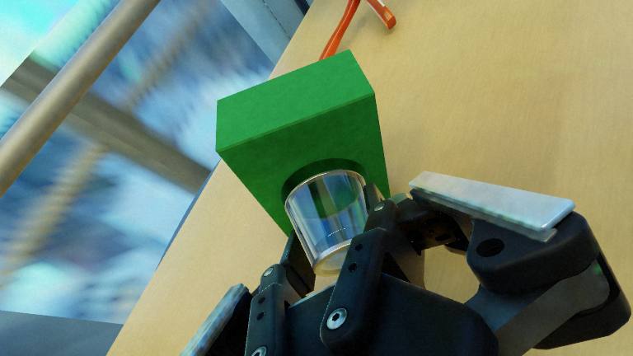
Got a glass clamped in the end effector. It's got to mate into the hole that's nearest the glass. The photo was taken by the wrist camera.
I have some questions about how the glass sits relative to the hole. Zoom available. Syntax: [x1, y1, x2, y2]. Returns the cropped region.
[250, 140, 410, 300]
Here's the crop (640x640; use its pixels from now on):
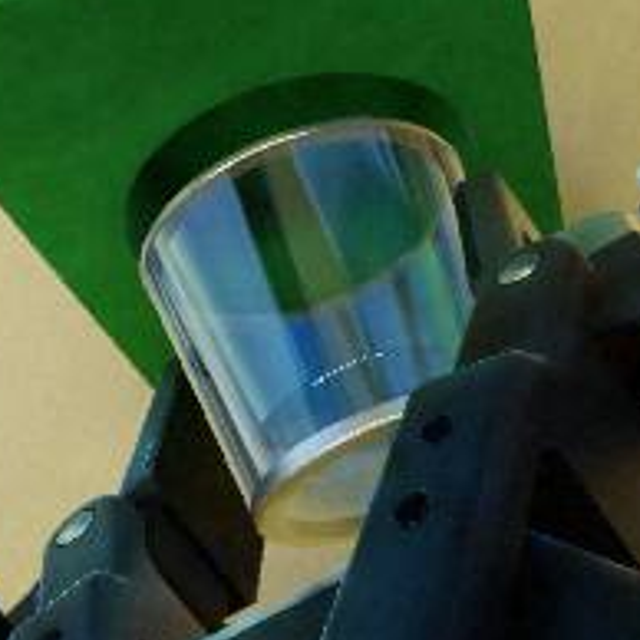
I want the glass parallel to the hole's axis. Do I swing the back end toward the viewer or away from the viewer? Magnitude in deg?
toward, 3°
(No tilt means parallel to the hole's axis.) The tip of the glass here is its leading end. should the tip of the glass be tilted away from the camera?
yes
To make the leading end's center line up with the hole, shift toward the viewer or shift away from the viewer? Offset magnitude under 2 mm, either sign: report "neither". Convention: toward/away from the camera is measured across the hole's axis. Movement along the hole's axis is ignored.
neither
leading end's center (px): (304, 229)
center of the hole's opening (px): (303, 201)
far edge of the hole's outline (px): (329, 294)
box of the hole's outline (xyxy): [124, 72, 477, 304]
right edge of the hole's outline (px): (477, 152)
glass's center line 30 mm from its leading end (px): (374, 409)
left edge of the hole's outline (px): (130, 249)
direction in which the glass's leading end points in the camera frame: [-0.29, -0.75, 0.59]
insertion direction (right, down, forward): [-0.20, -0.75, 0.64]
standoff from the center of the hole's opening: 4.7 mm
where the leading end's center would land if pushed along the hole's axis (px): (297, 204)
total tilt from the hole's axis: 6°
